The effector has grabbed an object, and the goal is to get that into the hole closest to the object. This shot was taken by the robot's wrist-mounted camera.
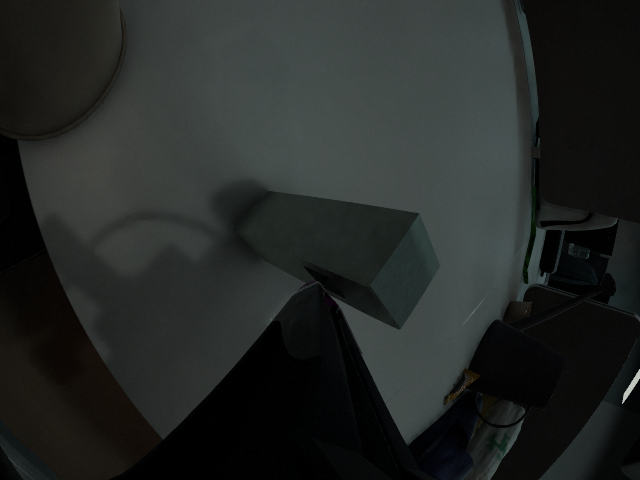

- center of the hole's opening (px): (324, 282)
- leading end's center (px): (327, 293)
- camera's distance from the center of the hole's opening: 10.3 cm
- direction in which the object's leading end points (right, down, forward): [0.74, -0.67, 0.10]
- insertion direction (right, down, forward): [0.61, -0.73, 0.30]
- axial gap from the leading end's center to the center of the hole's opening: 2.4 mm
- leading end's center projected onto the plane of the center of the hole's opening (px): (331, 287)

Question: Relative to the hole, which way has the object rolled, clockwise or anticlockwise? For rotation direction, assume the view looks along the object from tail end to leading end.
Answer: anticlockwise

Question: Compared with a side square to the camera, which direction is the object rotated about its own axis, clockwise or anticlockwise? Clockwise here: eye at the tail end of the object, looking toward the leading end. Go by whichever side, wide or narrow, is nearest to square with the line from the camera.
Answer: clockwise

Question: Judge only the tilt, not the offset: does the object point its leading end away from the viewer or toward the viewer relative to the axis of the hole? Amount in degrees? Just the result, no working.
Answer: 11 deg toward

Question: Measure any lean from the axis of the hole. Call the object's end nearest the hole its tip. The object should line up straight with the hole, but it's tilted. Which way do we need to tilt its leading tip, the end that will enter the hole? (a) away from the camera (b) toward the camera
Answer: a

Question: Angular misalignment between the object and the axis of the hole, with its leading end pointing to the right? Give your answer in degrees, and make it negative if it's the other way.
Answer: 9

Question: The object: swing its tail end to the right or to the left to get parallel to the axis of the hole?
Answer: right
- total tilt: 14 deg
